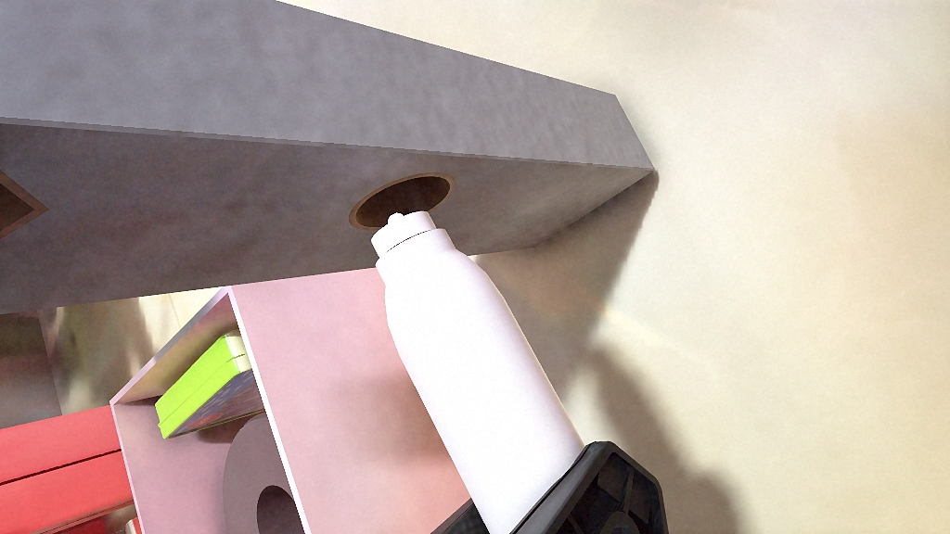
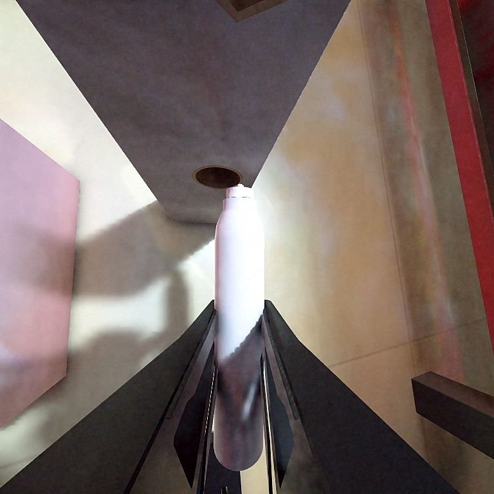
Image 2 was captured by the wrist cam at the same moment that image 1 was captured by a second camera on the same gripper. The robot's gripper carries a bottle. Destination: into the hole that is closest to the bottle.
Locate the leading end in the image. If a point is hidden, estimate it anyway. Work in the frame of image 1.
[393, 214]
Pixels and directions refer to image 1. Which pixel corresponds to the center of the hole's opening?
[403, 203]
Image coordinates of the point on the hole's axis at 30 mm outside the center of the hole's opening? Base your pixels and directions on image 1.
[451, 321]
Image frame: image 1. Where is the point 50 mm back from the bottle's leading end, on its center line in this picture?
[513, 442]
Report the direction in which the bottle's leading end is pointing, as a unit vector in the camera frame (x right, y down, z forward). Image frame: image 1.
[-0.47, -0.87, 0.15]
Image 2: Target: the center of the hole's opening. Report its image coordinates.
[218, 178]
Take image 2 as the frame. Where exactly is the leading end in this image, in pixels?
[240, 183]
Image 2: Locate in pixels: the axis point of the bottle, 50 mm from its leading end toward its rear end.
[239, 291]
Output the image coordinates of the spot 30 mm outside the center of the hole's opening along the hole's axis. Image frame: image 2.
[217, 235]
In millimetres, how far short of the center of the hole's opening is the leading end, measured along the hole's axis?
7.9 mm
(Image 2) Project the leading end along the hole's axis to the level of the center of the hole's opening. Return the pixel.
[240, 167]
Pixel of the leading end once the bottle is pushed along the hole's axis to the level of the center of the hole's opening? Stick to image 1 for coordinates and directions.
[379, 180]
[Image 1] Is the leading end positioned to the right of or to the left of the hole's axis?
Left
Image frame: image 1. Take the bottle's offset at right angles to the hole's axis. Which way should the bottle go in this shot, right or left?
It should go right.
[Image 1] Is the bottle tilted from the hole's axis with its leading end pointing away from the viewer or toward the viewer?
Toward
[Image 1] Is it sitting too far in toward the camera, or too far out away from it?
Too far in toward the camera
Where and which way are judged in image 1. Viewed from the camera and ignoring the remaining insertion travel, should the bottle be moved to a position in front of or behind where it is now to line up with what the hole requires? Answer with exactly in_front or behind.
behind
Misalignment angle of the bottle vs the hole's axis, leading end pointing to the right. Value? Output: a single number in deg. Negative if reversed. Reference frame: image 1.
-6
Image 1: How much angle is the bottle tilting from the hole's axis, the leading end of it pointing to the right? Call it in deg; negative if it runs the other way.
-6
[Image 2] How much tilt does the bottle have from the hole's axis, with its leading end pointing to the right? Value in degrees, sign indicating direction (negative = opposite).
0
